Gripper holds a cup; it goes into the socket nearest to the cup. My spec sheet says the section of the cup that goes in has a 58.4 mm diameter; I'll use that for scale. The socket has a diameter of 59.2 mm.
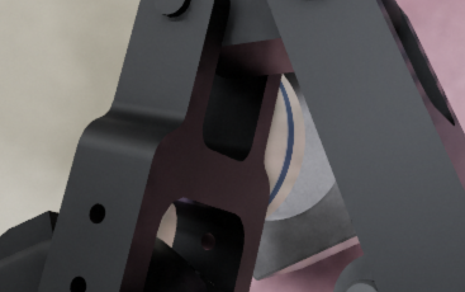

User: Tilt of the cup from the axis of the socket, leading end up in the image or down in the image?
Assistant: Down

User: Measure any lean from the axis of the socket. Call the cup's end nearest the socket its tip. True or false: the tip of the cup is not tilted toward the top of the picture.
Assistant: True

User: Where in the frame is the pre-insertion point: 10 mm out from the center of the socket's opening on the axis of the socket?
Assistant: [253, 133]

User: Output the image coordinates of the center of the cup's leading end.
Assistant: [214, 137]

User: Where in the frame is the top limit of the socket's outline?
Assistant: [271, 51]

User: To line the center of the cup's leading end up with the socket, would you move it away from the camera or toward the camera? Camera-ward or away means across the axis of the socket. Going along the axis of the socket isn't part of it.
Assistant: Away

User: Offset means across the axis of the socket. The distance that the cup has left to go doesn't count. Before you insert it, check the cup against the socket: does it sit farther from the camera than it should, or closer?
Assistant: Closer

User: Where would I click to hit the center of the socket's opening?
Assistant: [264, 134]

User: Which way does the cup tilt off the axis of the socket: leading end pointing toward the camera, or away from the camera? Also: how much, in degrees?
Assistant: 0°

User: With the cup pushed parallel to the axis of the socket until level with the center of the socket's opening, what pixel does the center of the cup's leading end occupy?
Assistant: [299, 146]

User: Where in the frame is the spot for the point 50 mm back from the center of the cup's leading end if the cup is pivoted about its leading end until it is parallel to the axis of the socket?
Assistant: [115, 127]

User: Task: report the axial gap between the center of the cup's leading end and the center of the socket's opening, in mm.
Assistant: 67.4 mm
